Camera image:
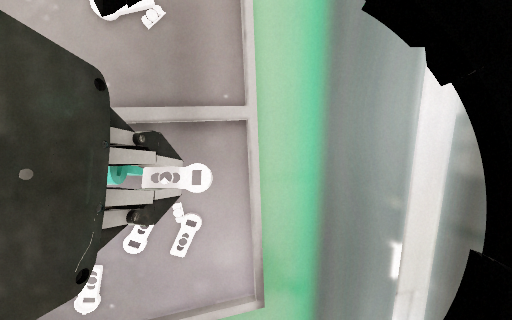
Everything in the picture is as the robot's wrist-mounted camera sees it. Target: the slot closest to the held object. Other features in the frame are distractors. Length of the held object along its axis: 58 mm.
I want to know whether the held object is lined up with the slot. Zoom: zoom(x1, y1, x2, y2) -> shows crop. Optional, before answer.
zoom(110, 120, 240, 250)
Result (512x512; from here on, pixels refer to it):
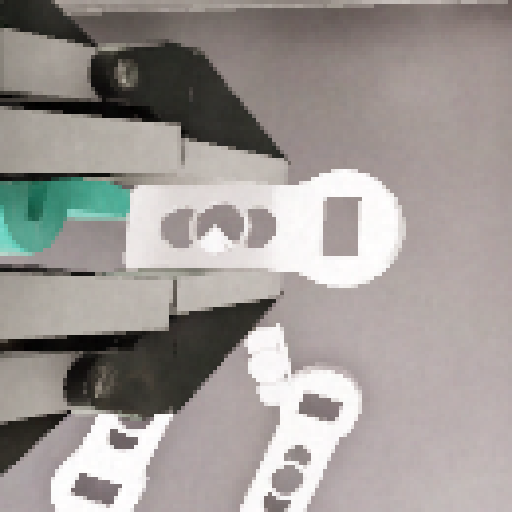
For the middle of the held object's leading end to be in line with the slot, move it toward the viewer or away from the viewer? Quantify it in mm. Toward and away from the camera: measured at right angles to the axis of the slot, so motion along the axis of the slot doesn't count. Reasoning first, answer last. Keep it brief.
Leading end at (137, 229), slot at (40, 177)
Gap along the axis ≈ 20.7 mm
Pushed straight in, it lands at (30, 228)
Its miss has a component of 6.4 px toward the viewer
Scale that way ≈ 2.32 px/mm
Offset = 6.4 / 2.32 = 2.8 mm
Final answer: 2.8 mm away
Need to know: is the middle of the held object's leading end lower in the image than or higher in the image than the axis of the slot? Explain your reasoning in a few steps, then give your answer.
Leading end at (137, 229), slot at (40, 177)
Gap along the axis ≈ 20.7 mm
Pushed straight in, it lands at (30, 228)
Its miss has a component of 51.8 px toward the bottom of the picture
Scale that way ≈ 4.66 px/mm
Offset = 51.8 / 4.66 = 11.1 mm
Final answer: Lower
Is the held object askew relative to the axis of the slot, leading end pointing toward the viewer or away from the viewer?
Away
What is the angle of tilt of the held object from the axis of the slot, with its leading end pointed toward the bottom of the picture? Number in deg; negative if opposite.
1
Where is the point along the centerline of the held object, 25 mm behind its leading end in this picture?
(251, 228)
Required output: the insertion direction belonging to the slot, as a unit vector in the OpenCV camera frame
[-0.98, -0.02, -0.21]
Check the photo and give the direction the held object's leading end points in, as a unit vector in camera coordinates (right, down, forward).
[-1.00, 0.00, 0.02]
